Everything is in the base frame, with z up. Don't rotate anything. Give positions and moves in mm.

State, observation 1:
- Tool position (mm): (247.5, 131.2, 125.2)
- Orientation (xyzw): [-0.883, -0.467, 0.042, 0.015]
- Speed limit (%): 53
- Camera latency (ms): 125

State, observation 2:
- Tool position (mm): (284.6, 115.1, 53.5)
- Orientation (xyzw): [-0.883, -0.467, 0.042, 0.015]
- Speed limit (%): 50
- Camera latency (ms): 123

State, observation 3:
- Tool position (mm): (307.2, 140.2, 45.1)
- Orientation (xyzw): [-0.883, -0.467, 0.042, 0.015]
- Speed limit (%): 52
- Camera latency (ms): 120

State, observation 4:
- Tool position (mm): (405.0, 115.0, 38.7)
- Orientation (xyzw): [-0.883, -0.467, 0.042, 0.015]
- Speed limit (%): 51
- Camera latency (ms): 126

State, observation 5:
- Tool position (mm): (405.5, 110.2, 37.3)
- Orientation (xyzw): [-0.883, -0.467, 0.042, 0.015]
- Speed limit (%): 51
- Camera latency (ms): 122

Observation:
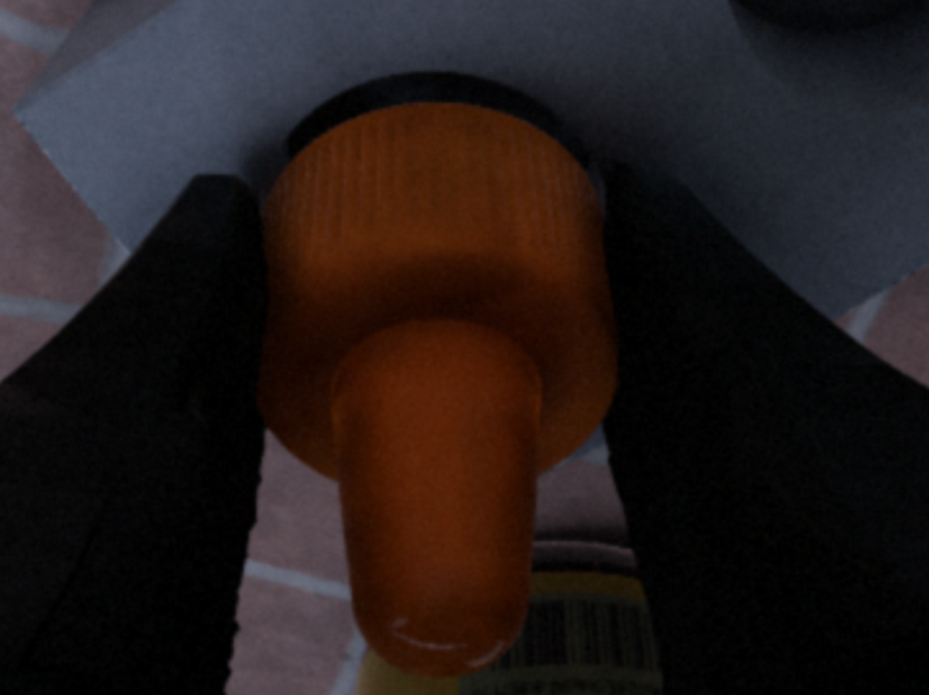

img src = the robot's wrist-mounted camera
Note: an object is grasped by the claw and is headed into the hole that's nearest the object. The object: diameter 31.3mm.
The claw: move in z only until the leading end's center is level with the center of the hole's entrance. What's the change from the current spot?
(0.0, 0.0, -2.3)
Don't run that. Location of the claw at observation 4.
(405.0, 115.0, 38.7)
